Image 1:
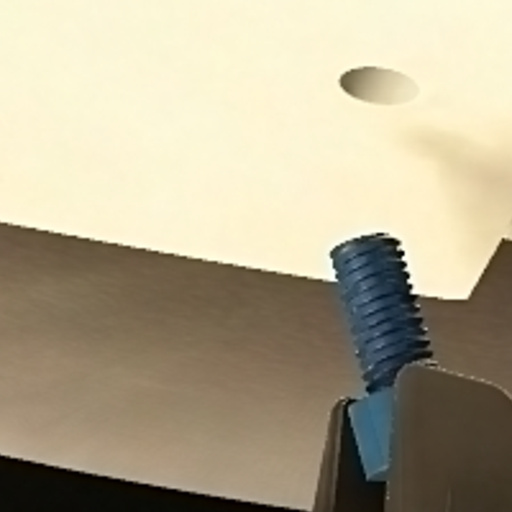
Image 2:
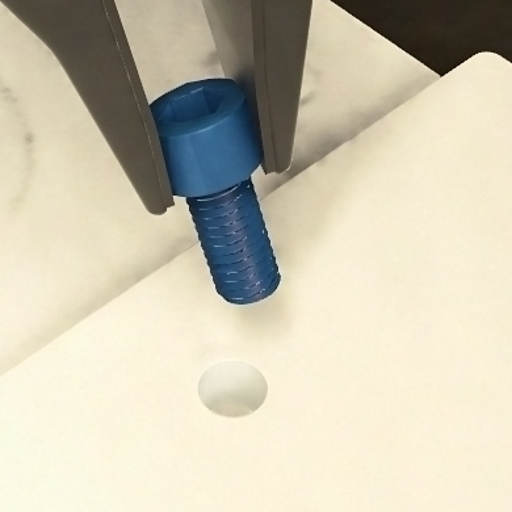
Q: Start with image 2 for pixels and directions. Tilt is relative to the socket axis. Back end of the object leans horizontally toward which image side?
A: Left

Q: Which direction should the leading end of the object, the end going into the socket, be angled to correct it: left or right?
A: left

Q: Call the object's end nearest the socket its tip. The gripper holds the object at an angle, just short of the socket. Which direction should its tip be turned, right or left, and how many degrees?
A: Left, 16 degrees

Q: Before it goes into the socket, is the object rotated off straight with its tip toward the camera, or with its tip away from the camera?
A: It's rotated with its tip toward the camera.

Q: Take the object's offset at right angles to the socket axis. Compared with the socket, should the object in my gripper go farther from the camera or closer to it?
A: It should go closer to the camera.

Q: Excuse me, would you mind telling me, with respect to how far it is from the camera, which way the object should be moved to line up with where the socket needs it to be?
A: Nearer the camera

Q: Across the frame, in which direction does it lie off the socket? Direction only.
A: right

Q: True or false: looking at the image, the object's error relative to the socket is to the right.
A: True

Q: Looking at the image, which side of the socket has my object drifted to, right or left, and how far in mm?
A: Right, 1.7 mm
